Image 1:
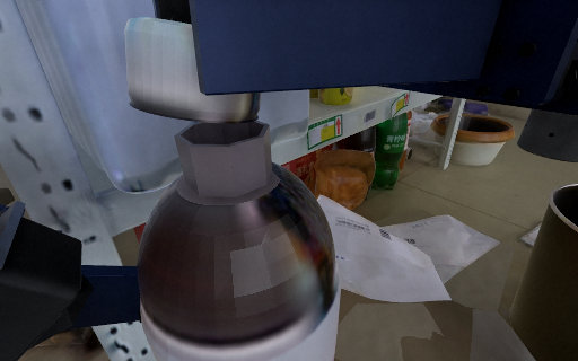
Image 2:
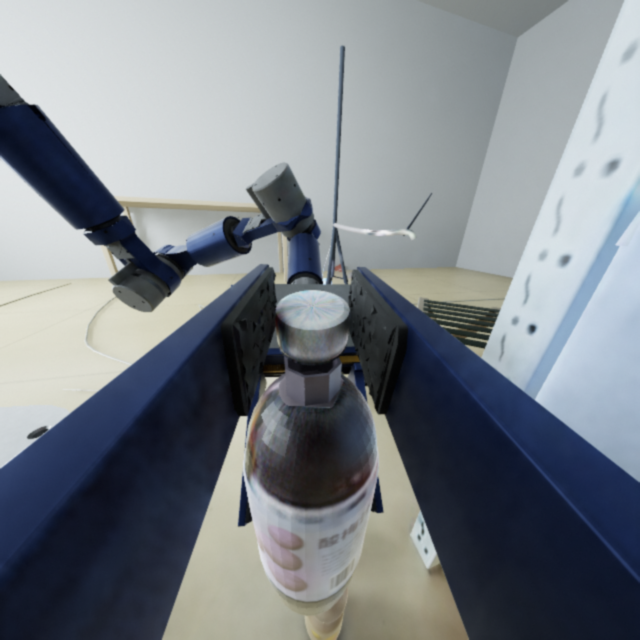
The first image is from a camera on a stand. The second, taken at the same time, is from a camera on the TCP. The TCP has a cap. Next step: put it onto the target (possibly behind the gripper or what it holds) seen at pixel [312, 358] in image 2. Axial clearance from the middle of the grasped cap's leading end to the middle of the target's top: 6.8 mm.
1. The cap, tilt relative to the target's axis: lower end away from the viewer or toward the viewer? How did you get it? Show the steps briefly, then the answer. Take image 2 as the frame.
Lower end at (312, 339)
10 mm back along its center line: (312, 322)
If it were straight, that would be at (312, 319)
The difference has a component of 1.9 px toward the viewer
At about 0.9 px/mm, that's 1.9 / 0.9 = 2.1 mm
Its rear end leans asin(2.1 / 10) = 12° that way, so its lower end points away from the viewer
So: Away

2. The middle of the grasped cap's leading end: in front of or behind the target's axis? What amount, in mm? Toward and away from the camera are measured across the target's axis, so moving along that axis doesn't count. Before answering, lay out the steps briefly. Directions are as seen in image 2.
Image 2: lower end at (312, 339), target at (312, 358)
Image 1: lower end at (198, 108), target at (223, 129)
Let g be the gap along the axis, d the offset away from image 2's camera, and s the offset to the right in image 2
s ≈ 0.2 mm
In image 2 it looks 8.9 mm out along the axis: 0.83 g + 0.56 d = 8.9
In image 1 it looks -5.7 mm across the axis (right is positive): -0.96 d - 0.28 s = -5.7
Solving: g = 6.8 mm, d = 5.9 mm
So: Behind, 5.9 mm
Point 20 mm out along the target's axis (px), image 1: (212, 52)
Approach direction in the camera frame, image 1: [0.03, 0.88, 0.47]
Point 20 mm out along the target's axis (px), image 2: (312, 318)
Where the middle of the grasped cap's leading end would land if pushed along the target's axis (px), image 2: (312, 351)
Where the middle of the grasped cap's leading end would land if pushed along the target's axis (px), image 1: (202, 133)

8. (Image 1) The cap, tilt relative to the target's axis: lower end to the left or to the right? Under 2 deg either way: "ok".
Left

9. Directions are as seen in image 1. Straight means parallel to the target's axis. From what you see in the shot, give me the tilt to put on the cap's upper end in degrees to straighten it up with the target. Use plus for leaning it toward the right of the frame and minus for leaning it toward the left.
-12°
